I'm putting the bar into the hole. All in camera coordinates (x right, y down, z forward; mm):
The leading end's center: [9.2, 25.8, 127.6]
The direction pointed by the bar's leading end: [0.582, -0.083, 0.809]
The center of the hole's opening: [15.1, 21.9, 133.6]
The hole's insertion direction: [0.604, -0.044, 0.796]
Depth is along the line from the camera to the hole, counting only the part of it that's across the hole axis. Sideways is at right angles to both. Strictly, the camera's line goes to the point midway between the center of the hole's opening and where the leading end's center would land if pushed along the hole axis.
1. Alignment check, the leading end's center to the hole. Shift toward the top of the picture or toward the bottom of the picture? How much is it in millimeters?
Up, 2.9 mm

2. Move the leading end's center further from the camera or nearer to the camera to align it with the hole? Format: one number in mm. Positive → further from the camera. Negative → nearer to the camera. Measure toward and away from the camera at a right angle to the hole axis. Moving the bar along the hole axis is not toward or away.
-2.3

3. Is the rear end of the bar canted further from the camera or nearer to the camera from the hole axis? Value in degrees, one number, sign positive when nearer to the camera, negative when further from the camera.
0

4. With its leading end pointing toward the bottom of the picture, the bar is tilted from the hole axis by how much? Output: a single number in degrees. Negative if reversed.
-3
